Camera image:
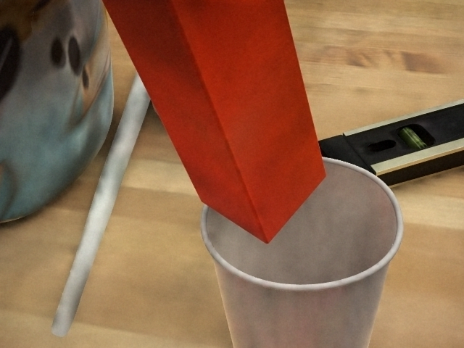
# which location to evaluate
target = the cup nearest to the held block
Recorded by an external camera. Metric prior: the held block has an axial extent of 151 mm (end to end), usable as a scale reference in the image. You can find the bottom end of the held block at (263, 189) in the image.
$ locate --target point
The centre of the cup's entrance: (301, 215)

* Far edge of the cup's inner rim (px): (299, 157)
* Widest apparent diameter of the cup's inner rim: 191 px
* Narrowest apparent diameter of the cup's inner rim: 125 px
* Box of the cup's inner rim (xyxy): [206, 157, 397, 283]
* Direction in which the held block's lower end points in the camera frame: [0.23, 0.55, 0.81]
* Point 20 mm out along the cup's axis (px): (301, 175)
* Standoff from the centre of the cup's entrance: 8.3 mm
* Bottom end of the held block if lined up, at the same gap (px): (301, 199)
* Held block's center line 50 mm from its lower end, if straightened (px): (259, 79)
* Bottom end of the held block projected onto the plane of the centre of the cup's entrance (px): (264, 205)

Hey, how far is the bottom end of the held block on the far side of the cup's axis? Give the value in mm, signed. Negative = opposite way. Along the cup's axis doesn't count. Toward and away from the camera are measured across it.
6.4

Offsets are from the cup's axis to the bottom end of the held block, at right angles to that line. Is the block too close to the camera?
No.

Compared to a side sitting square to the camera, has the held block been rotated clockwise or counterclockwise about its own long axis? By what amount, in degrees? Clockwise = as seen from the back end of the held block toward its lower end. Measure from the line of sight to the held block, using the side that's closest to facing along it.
Counterclockwise, 33 degrees

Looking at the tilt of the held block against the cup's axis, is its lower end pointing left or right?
Right

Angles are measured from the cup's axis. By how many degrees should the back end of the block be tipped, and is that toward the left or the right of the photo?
10°, toward the right.

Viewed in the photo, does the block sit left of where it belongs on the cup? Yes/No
Yes

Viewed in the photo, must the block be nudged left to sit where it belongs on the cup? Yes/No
No

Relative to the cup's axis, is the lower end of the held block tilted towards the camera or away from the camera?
Away

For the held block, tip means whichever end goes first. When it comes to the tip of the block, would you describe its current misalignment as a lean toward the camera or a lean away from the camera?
Away
